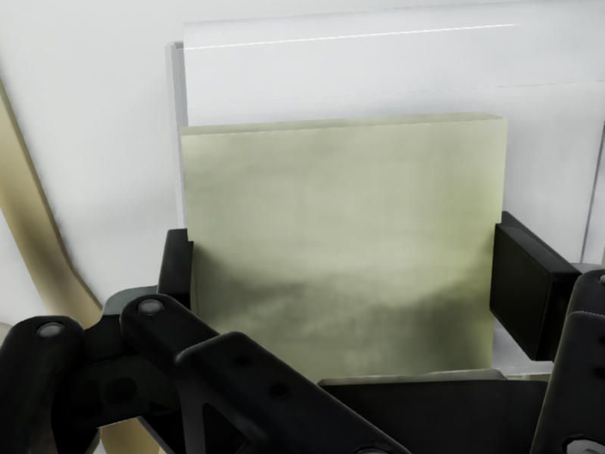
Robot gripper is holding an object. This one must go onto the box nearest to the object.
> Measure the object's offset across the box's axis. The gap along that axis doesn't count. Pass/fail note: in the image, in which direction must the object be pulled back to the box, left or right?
Right
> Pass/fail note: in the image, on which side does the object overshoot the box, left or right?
Left
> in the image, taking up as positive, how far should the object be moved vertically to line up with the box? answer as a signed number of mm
+7.4 mm
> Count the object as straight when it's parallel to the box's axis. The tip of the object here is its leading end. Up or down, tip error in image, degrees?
Down 6.0°
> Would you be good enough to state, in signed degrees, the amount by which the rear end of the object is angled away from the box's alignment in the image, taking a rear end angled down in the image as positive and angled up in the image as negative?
-6.0°
